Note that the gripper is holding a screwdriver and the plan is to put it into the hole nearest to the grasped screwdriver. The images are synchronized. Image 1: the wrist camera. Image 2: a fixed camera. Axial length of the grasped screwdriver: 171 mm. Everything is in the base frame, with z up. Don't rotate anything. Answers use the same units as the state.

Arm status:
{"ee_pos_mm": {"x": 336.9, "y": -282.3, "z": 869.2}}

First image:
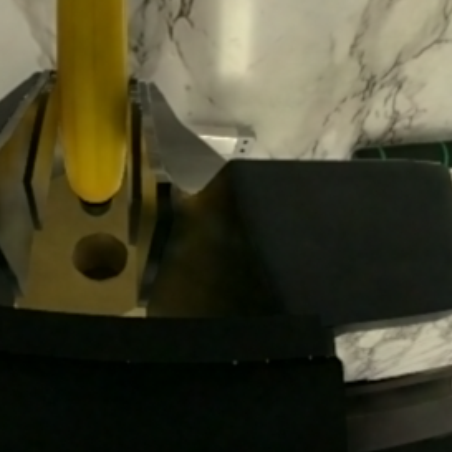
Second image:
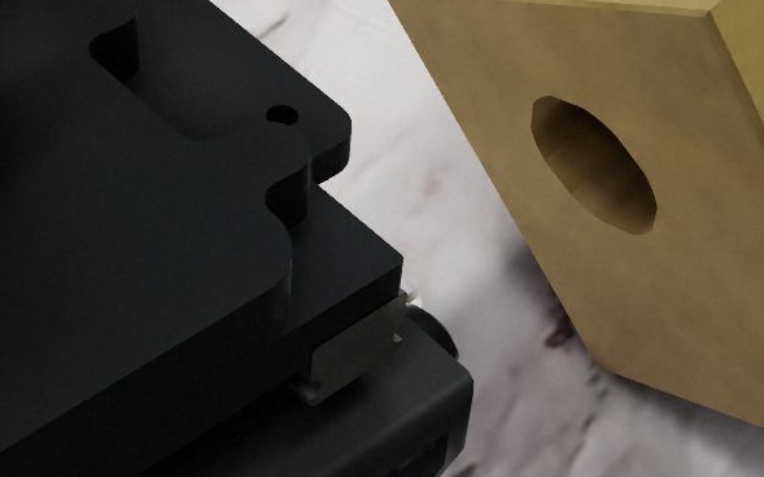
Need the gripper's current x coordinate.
336.9
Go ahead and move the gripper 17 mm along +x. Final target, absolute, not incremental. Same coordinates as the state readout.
{"x": 353.9, "y": -282.3, "z": 869.2}
